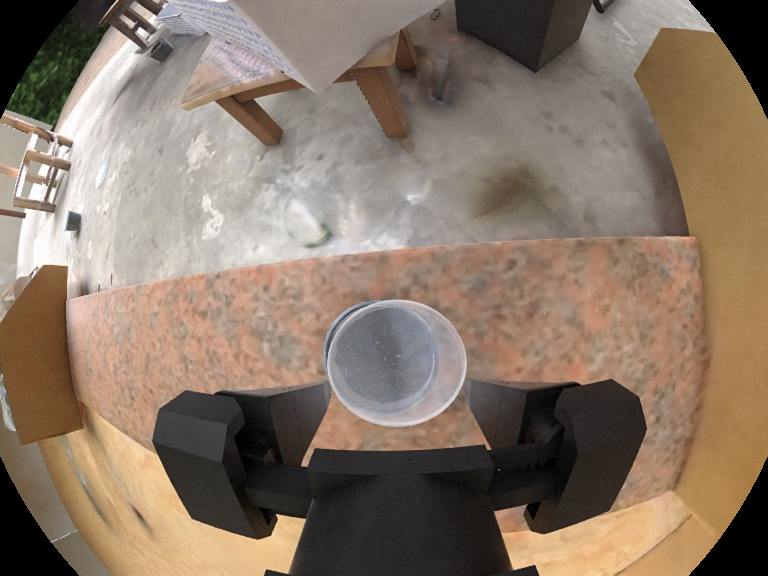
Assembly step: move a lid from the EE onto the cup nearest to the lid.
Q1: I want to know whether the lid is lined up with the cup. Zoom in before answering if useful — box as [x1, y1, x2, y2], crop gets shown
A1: [250, 240, 580, 570]
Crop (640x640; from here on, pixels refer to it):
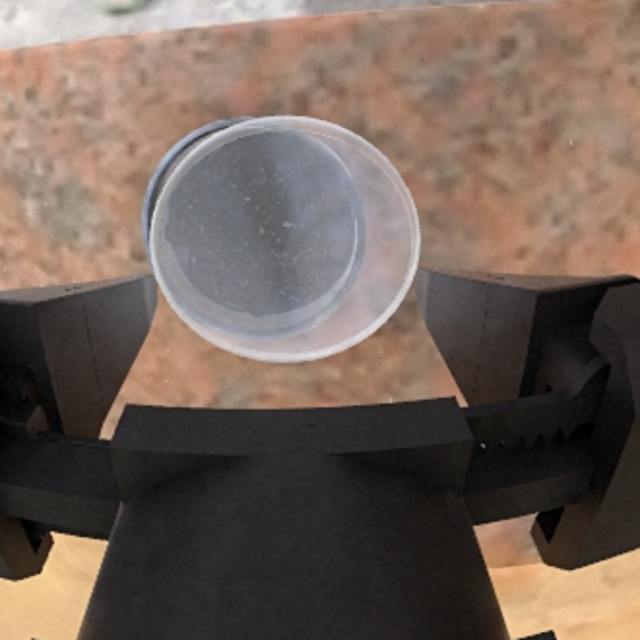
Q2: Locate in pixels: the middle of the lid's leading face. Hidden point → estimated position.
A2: (285,246)
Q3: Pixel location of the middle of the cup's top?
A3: (247,234)
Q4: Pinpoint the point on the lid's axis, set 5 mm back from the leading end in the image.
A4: (285,253)
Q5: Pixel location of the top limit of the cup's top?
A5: (247,116)
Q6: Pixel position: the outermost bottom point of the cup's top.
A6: (248,342)
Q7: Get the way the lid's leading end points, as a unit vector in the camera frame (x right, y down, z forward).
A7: [0.04, -0.16, 0.99]
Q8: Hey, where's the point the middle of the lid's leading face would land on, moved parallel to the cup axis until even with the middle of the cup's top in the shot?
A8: (292,236)
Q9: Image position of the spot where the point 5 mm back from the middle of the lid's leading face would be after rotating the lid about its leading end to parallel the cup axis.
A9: (281,250)
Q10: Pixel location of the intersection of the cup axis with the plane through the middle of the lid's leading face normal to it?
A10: (237,243)
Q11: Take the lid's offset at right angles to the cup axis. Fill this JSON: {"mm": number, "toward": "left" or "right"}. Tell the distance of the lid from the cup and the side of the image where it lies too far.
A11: {"mm": 15.3, "toward": "right"}
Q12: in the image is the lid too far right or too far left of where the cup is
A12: too far right
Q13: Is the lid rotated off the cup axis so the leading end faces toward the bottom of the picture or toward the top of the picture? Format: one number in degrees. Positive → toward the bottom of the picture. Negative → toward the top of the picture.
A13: -10
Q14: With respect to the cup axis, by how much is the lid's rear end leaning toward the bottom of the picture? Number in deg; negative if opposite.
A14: +10
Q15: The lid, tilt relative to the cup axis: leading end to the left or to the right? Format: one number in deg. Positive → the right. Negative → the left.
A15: -11
